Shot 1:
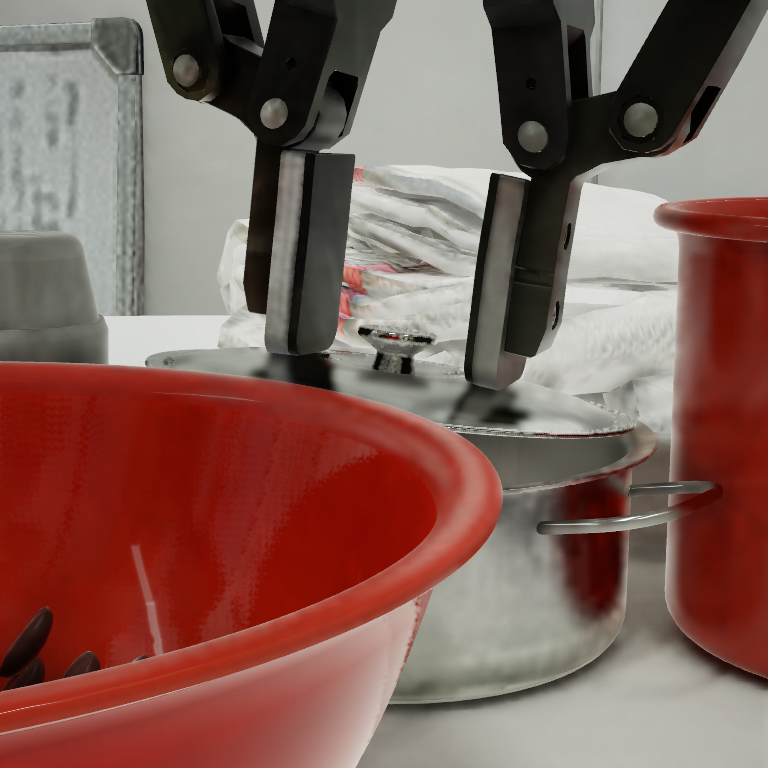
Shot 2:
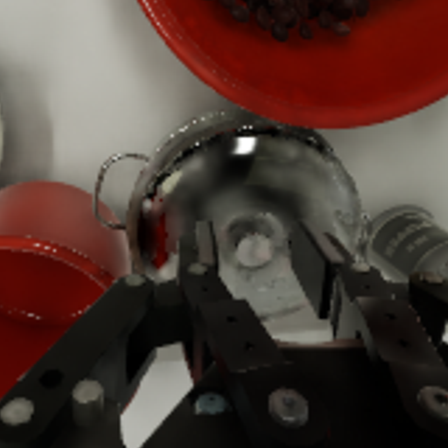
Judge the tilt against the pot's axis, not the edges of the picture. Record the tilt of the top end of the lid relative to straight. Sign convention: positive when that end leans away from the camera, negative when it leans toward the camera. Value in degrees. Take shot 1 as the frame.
3.8°
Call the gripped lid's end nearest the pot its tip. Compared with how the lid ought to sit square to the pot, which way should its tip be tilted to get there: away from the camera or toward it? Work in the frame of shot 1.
Away from the camera
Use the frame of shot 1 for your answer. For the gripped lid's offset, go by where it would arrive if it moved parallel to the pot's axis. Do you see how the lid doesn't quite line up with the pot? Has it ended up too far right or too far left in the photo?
It's ended up too far left.
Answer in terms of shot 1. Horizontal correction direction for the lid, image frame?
right
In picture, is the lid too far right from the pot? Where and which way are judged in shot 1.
No
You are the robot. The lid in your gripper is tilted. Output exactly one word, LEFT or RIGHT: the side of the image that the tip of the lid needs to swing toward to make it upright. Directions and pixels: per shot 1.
RIGHT
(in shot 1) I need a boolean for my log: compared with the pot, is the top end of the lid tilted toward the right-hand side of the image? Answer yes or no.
yes
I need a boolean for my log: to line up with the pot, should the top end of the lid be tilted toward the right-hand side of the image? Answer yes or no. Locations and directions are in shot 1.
no
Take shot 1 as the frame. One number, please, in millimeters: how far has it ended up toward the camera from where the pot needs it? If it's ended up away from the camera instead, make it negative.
-2.4 mm
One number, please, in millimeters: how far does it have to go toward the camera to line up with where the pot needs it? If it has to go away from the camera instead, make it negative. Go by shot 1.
+2.4 mm
